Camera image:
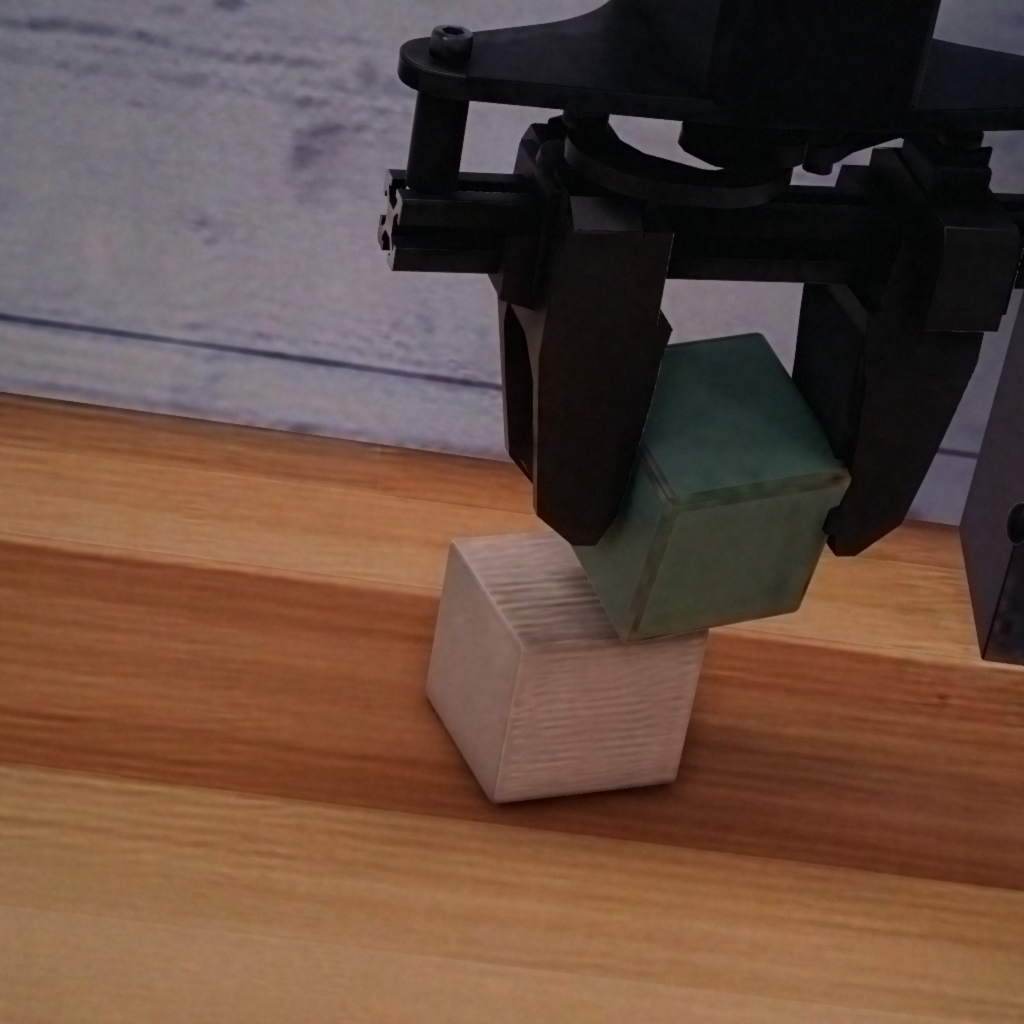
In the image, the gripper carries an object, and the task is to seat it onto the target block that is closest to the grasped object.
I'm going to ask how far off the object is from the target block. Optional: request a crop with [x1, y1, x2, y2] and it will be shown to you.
[404, 210, 1024, 830]
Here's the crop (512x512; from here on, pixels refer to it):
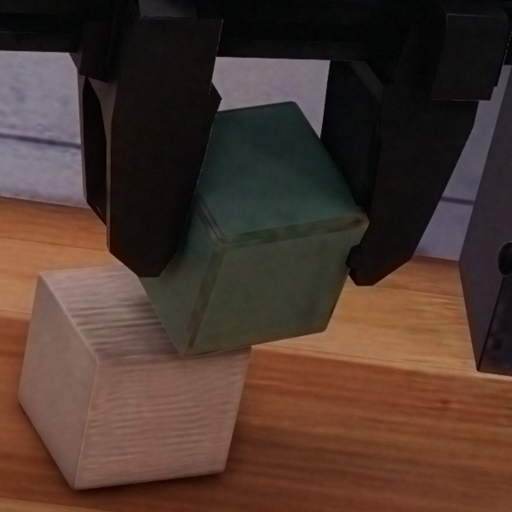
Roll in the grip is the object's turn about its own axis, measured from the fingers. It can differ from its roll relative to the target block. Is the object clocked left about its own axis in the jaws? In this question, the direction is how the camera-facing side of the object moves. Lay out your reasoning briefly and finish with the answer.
Across its bottom, its midline runs from [145, 298] to [290, 272]
Square in the fingers, that would run from [139, 285] to [296, 285]
So it's rolled about 12° right
=> no
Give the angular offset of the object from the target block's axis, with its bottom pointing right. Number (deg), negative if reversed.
-5
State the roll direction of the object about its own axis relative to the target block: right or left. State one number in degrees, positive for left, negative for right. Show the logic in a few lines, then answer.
Across its bottom, its midline runs from [145, 298] to [290, 272]
Matched to the target block, that would run from [143, 294] to [292, 276]
So it's rolled about 4° right
=> -4
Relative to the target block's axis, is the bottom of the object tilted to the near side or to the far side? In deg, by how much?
14° to the far side
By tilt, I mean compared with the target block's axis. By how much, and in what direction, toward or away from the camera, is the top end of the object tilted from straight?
14° toward the camera
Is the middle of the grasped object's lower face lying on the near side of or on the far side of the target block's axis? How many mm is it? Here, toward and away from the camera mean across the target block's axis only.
3.7 mm to the near side
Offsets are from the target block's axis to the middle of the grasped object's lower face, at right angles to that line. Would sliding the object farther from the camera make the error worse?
No
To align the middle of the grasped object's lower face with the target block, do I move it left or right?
left
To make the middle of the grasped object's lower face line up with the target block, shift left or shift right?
left
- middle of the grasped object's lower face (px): [218, 285]
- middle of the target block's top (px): [144, 305]
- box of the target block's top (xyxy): [36, 256, 255, 359]
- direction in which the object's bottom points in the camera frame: [-0.20, 0.68, 0.70]
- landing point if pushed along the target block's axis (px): [209, 330]
